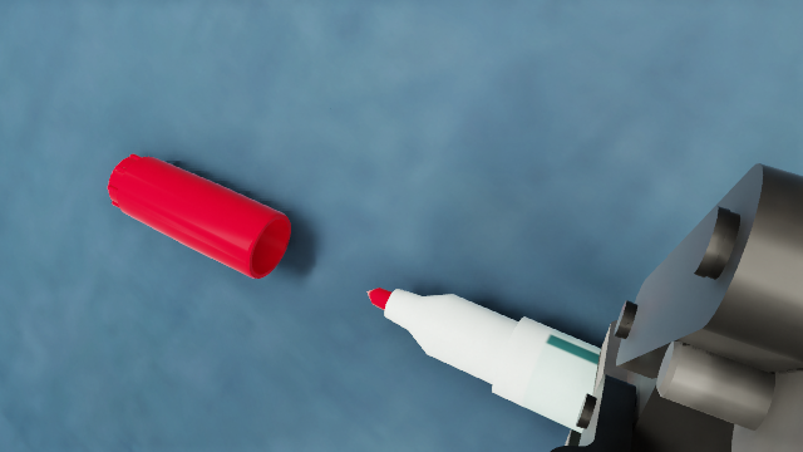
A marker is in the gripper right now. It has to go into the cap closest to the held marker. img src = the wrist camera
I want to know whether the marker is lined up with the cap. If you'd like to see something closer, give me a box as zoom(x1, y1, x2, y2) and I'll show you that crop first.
zoom(190, 130, 480, 420)
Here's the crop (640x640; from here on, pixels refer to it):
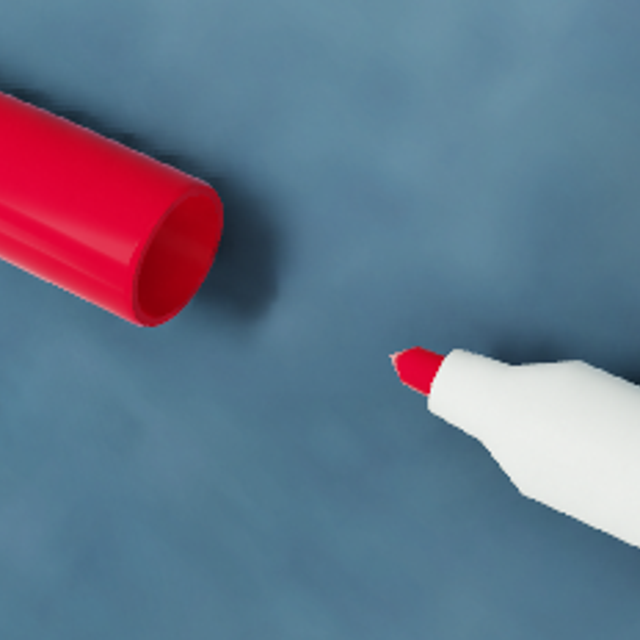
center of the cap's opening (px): (178, 256)
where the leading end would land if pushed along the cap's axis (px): (171, 252)
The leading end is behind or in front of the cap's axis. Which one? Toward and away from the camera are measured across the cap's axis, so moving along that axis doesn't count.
in front
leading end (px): (390, 355)
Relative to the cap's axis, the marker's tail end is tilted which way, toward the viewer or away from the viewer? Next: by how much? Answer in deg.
toward, 1 degree
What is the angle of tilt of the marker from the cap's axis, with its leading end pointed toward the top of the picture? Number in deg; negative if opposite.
-1
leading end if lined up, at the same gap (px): (395, 359)
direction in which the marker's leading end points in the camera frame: [-0.87, -0.35, 0.34]
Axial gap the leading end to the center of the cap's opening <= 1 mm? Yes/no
no
